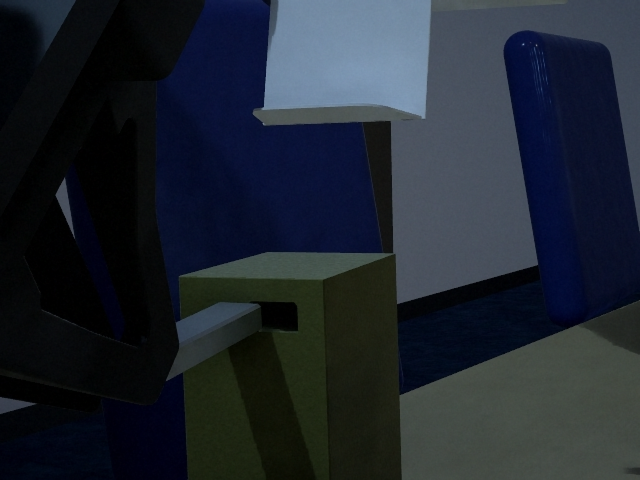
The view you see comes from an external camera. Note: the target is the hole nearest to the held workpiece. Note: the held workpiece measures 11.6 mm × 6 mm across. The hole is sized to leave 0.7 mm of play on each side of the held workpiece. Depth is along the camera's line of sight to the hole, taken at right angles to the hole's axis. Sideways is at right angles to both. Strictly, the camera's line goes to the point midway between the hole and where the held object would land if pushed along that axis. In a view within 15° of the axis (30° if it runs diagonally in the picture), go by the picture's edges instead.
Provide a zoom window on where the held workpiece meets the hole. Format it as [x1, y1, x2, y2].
[150, 220, 330, 400]
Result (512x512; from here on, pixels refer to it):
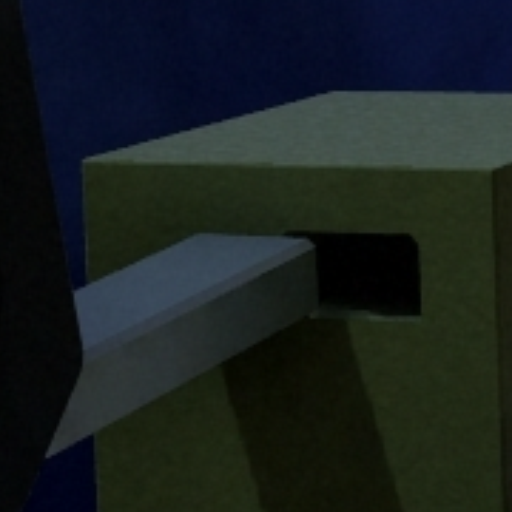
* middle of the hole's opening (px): (349, 275)
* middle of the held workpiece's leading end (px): (254, 270)
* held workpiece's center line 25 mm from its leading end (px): (111, 343)
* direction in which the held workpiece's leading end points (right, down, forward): [0.38, -0.16, 0.91]
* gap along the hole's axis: 1.0 mm
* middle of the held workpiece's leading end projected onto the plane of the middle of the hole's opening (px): (259, 269)
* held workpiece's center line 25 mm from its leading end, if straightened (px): (112, 323)

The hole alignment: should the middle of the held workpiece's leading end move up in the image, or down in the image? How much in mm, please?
down, 3.2 mm

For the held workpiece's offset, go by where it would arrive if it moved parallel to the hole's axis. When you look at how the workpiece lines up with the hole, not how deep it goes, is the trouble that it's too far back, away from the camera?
Yes

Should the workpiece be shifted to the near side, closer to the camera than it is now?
Yes

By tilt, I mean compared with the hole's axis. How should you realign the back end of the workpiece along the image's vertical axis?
Tilt it up

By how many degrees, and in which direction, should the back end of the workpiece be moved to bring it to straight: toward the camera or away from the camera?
2°, toward the camera

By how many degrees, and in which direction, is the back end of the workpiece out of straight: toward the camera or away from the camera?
2°, away from the camera
